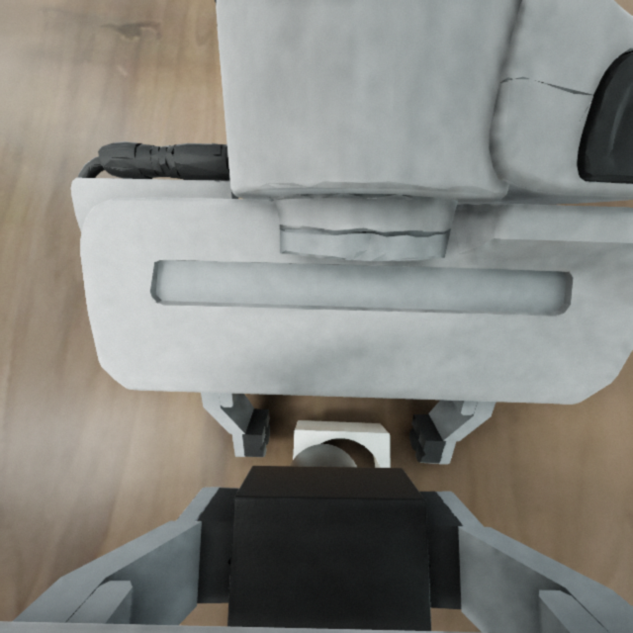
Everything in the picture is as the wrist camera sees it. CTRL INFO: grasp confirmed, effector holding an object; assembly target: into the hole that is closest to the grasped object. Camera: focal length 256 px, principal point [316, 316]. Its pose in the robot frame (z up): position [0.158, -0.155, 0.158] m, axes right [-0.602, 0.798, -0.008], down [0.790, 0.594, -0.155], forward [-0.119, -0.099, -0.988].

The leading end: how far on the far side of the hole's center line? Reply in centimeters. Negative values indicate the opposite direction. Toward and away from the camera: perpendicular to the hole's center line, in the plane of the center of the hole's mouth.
-0.16
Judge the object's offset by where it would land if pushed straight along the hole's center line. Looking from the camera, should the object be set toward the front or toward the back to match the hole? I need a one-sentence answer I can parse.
It should be set toward the back.
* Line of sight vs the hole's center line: 24.6°
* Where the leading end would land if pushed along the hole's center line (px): [322, 481]
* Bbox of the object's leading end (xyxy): [285, 443, 360, 524]
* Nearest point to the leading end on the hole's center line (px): [341, 485]
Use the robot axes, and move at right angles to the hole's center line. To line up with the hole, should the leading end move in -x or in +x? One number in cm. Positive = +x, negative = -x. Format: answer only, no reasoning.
-0.47
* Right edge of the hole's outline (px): [383, 478]
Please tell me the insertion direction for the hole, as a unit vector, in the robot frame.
[0.00, 0.00, -1.00]
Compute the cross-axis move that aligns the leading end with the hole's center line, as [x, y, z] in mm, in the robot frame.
[-4.7, 7.4, 0.0]
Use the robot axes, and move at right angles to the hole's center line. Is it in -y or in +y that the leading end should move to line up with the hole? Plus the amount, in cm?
0.74 cm +y
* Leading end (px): [323, 483]
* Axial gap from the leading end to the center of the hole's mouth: 0.14 cm
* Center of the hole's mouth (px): [341, 483]
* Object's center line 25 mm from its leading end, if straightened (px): [324, 515]
